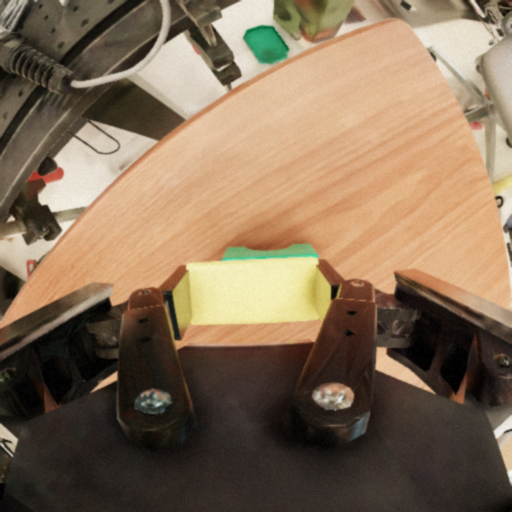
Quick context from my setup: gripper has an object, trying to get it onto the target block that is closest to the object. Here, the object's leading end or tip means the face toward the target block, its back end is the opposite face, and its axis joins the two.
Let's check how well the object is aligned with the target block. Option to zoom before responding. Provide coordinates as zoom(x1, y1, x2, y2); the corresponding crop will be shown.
zoom(170, 150, 400, 380)
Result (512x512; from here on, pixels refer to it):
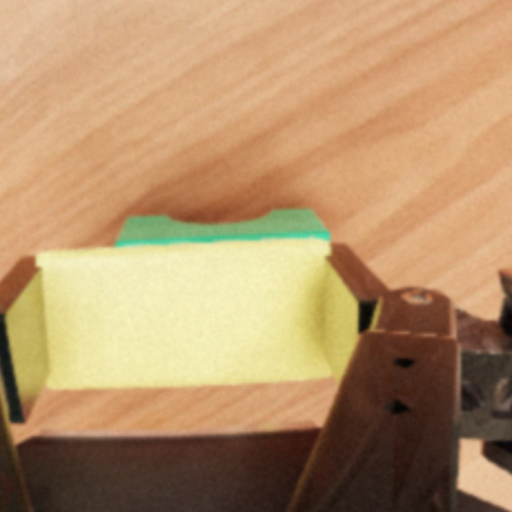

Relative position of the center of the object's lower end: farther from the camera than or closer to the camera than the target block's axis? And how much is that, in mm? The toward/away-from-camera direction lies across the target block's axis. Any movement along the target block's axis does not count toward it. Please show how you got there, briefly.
Leading end at x=185, y=307, target block at x=224, y=286
Gap along the axis ≈ 33.3 mm
Pushed straight on, it lands at x=188, y=260
Its miss has a component of 26.7 px closer to the camera
Scale that way ≈ 3.35 px/mm
Offset = 26.7 / 3.35 = 8.0 mm
Answer: Closer, 8.0 mm

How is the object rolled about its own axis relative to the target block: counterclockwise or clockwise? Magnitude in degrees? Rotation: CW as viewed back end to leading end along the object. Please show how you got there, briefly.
Across its leading end, its midline runs from x=54, y=311 to x=318, y=300
Matched to the target block, that would run from x=54, y=312 to x=317, y=299
So it's rolled about 0°
Answer: 0°

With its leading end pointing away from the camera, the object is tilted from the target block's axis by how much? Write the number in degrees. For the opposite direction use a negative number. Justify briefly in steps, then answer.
If it were straight, the object would be seen about 23° from end-on
It's seen about 9° from end-on
Its back end leans 23 - 9 = 14° closer to the camera, so its leading end points farther from the camera
Answer: 14

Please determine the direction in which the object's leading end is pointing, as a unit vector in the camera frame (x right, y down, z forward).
[0.01, -0.03, 1.00]

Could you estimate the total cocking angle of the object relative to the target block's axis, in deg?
14°
